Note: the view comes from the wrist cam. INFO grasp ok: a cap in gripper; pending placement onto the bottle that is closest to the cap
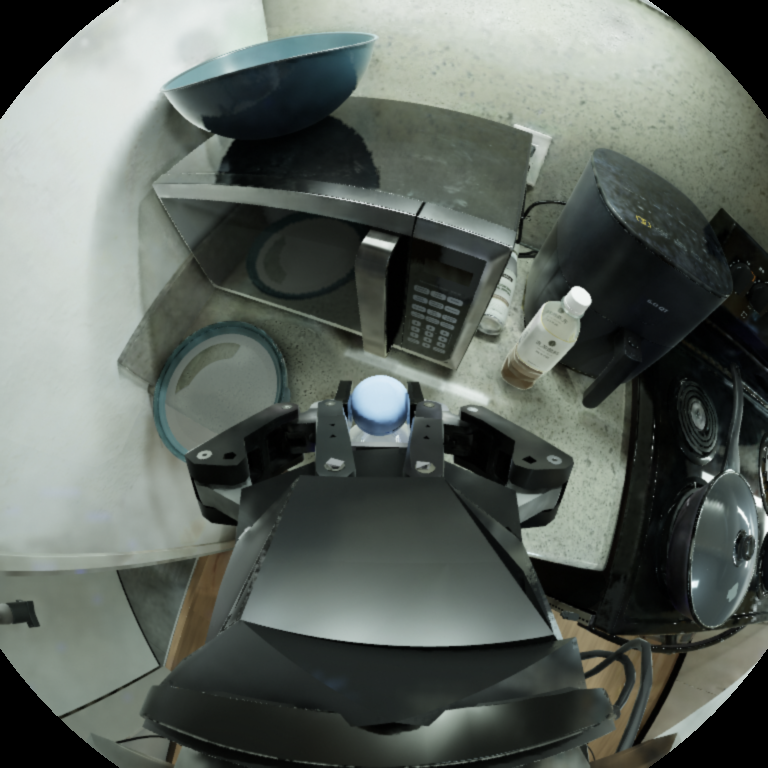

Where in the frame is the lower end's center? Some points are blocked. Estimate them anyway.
[380, 410]
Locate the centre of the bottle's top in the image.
[380, 443]
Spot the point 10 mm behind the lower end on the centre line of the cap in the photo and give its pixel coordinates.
[380, 402]
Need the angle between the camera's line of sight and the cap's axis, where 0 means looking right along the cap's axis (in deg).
26
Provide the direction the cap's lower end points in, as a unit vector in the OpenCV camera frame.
[-0.01, 0.51, 0.86]
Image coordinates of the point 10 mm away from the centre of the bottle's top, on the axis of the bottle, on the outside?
[380, 440]
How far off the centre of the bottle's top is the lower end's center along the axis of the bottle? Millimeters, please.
Hard to tell when looking along the axis: probably 15 to 38 mm. A side view would settle it.
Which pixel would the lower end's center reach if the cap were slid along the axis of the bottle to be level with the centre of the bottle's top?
[380, 425]
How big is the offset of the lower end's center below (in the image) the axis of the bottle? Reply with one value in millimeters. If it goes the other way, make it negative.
-12.3
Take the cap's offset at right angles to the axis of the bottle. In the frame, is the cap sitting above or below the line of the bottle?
Above
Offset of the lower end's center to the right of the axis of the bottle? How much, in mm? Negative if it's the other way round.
-0.1
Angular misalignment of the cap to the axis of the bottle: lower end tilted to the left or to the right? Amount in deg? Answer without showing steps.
1° left
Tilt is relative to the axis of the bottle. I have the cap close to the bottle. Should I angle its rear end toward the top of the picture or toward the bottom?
Bottom
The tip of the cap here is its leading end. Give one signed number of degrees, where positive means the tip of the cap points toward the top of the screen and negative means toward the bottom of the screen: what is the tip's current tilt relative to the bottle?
-9
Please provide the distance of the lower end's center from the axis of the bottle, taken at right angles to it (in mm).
12.3
